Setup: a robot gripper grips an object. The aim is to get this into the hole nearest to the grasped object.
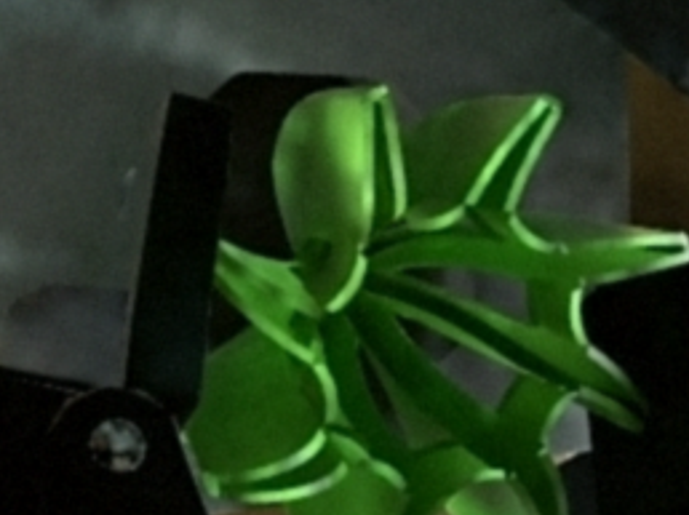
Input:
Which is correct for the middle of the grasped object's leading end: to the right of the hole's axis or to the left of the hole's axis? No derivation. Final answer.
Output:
Right

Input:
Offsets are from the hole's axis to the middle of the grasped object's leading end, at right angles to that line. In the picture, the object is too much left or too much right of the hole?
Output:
Too much right

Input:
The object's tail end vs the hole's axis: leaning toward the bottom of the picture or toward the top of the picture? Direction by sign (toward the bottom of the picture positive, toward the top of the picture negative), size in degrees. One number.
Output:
-2

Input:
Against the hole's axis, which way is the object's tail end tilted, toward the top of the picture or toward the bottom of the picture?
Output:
Up

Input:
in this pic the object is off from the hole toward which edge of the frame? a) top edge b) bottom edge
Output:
b

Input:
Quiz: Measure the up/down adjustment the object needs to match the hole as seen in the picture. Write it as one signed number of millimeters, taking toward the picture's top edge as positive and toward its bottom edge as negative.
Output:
+1.5 mm

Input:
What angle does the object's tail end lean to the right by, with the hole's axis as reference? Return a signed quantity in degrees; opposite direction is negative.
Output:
3

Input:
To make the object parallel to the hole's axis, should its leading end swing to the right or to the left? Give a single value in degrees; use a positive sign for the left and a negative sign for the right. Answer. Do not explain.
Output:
-3
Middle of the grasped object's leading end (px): (326, 277)
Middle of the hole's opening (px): (304, 260)
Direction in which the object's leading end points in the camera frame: [-0.30, -0.12, 0.95]
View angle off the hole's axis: 18°
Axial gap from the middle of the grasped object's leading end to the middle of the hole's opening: 5.2 mm
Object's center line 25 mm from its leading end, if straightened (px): (376, 322)
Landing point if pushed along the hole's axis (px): (317, 269)
